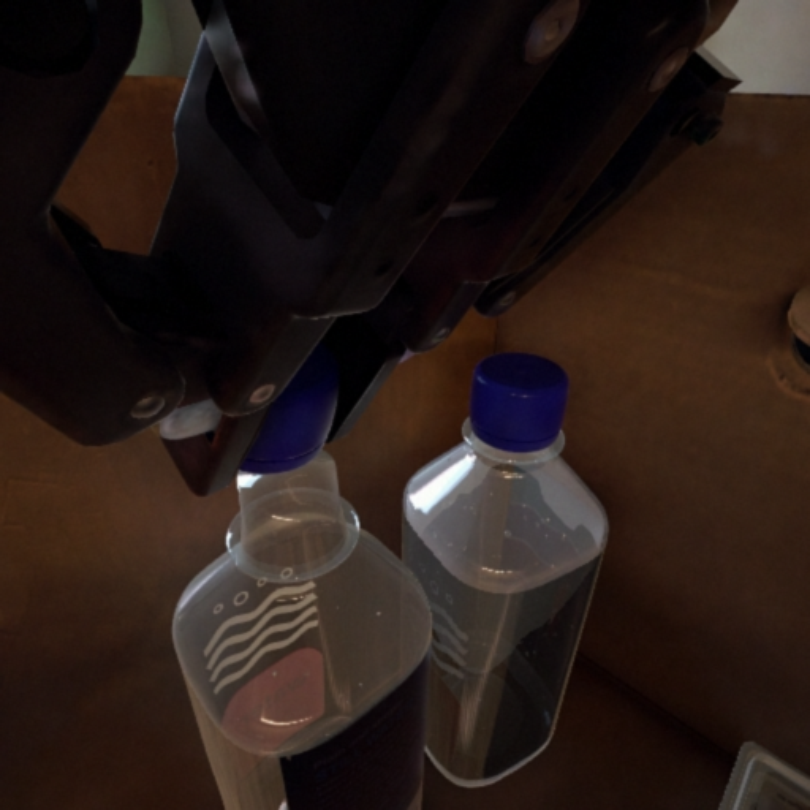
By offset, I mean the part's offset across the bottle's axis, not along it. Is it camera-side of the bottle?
No.
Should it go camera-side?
Yes.
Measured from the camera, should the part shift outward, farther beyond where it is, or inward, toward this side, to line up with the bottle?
Inward
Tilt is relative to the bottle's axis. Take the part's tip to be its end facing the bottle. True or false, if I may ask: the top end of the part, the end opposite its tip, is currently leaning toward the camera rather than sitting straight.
True
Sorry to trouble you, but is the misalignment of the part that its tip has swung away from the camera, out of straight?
Yes
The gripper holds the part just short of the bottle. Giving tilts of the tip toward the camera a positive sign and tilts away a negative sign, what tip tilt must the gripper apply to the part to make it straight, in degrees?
+9.8°
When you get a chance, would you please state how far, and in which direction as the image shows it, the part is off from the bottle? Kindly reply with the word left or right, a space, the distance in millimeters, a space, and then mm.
left 4.2 mm
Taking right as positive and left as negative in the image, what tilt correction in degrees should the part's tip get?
10.4°
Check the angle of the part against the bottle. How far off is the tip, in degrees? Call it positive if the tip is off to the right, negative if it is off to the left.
-10.4°
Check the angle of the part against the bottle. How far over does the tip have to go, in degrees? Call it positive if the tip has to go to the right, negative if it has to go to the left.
+10.4°
